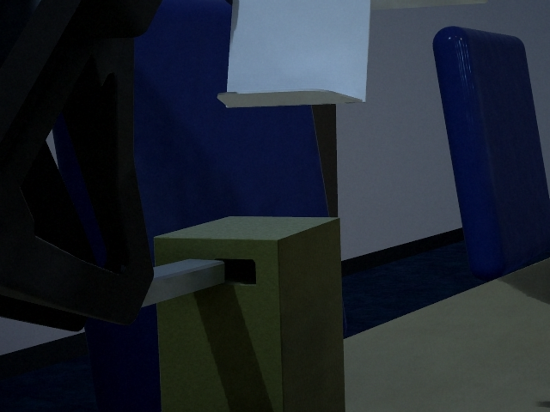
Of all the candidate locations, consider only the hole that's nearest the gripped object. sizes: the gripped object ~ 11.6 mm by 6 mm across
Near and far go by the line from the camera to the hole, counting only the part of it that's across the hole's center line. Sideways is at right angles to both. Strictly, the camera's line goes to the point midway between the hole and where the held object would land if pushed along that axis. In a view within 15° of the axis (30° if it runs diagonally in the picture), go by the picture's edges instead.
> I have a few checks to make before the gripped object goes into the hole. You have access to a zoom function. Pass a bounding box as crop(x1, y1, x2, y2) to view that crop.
crop(100, 190, 290, 380)
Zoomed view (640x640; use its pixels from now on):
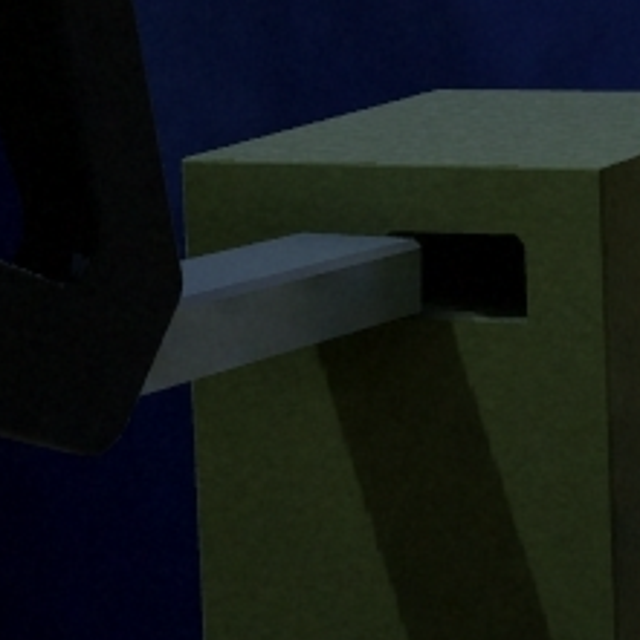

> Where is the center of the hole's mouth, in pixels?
(453, 276)

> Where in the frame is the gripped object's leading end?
(357, 271)

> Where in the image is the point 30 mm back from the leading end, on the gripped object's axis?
(178, 318)

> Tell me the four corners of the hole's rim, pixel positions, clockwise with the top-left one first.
(380, 230), (524, 234), (527, 323), (384, 317)

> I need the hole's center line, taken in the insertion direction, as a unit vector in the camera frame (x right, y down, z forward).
[0.38, -0.10, 0.92]

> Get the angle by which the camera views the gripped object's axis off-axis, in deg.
27°

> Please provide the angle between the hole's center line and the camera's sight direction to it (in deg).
26°

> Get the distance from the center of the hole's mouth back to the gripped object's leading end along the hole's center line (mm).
1.0 mm

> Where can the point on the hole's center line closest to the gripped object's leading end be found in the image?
(448, 278)

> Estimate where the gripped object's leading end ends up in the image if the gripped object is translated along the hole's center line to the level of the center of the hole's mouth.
(362, 269)

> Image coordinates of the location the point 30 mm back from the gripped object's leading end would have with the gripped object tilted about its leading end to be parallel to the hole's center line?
(180, 337)

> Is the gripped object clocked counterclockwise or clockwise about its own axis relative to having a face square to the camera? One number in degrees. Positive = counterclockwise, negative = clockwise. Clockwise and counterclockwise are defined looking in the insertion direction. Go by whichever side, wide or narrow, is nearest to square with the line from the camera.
-16

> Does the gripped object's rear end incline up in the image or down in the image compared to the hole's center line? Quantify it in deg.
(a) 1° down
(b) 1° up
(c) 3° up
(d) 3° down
c

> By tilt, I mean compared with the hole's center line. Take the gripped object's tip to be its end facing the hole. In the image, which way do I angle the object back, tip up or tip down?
Tip up

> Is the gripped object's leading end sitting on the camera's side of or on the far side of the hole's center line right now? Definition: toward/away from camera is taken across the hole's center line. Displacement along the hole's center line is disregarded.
far side
